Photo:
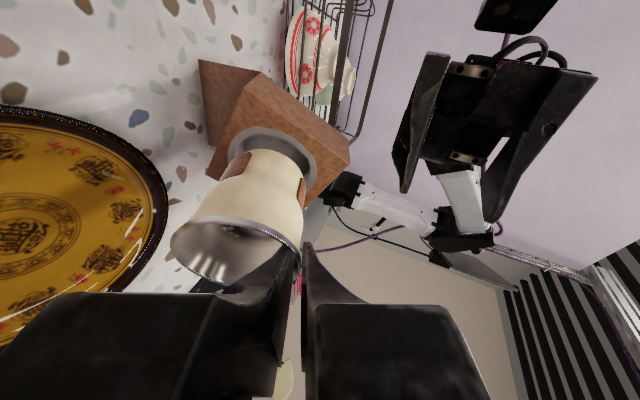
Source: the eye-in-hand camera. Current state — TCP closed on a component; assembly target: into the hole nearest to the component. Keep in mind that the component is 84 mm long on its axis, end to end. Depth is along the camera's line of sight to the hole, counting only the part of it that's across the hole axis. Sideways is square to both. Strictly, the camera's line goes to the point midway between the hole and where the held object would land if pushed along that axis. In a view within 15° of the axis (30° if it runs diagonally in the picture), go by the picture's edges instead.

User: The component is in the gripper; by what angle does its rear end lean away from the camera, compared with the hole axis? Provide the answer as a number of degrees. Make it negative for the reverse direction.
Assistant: 0

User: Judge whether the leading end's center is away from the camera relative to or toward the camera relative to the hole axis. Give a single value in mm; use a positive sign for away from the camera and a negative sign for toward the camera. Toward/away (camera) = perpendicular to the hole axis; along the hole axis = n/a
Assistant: 4.1

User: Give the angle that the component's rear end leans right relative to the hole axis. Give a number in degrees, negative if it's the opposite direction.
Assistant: 1

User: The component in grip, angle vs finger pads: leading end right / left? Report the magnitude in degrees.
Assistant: right, 3°

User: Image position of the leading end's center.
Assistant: [269, 179]

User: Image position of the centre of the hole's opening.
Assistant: [272, 168]

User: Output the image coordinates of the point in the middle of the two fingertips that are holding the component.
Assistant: [297, 238]

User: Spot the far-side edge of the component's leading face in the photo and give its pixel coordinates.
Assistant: [260, 201]

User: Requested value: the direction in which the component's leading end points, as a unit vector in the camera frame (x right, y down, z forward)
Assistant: [0.05, -0.68, 0.73]

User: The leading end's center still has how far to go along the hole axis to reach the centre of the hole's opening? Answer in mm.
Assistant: 11.7 mm

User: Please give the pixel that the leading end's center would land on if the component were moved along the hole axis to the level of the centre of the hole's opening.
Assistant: [272, 172]

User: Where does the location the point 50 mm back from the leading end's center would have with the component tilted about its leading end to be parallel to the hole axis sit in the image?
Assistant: [252, 220]
